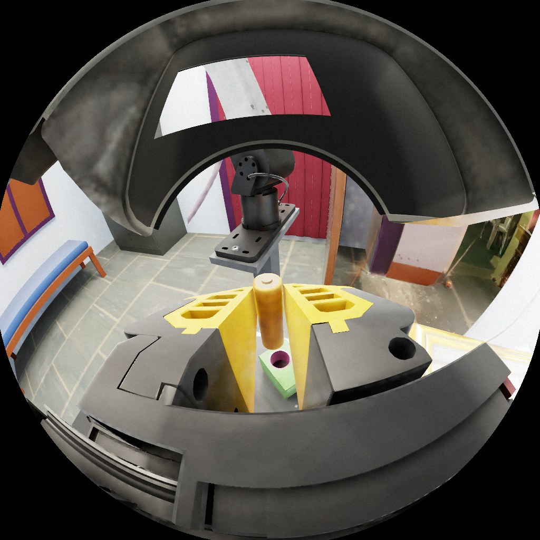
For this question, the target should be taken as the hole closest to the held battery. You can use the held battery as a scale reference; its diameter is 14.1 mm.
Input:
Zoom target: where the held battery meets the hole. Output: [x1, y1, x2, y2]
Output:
[200, 270, 340, 410]
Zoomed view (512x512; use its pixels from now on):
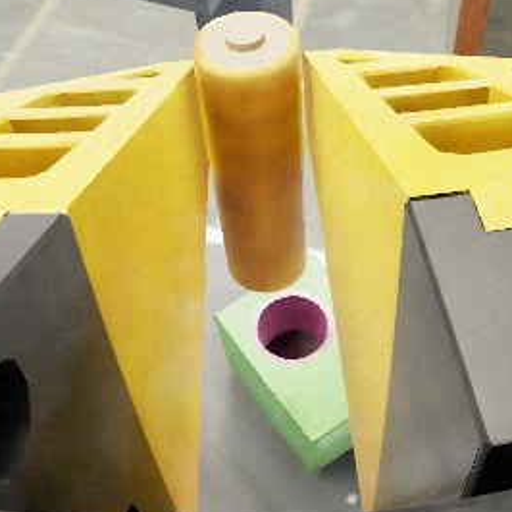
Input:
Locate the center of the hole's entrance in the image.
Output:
[292, 327]
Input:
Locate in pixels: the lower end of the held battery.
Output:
[267, 262]
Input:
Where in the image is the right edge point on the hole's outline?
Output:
[328, 323]
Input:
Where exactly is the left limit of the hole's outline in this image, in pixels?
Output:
[256, 330]
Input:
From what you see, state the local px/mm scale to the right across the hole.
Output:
4.7
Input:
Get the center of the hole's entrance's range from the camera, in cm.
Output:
15.3 cm
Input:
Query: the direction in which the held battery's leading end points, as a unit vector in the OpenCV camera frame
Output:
[0.07, 0.84, 0.54]
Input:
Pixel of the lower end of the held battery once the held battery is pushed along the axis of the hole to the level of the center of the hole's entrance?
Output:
[275, 327]
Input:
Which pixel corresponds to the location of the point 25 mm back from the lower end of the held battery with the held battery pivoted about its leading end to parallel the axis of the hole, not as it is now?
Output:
[258, 183]
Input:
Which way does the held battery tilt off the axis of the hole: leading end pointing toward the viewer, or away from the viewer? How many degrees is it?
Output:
toward, 7°
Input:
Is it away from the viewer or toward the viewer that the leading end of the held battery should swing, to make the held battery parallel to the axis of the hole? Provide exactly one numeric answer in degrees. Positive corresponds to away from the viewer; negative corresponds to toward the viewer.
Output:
7
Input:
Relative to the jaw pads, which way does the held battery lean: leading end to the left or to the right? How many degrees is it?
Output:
0°
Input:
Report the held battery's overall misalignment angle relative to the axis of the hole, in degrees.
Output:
7°
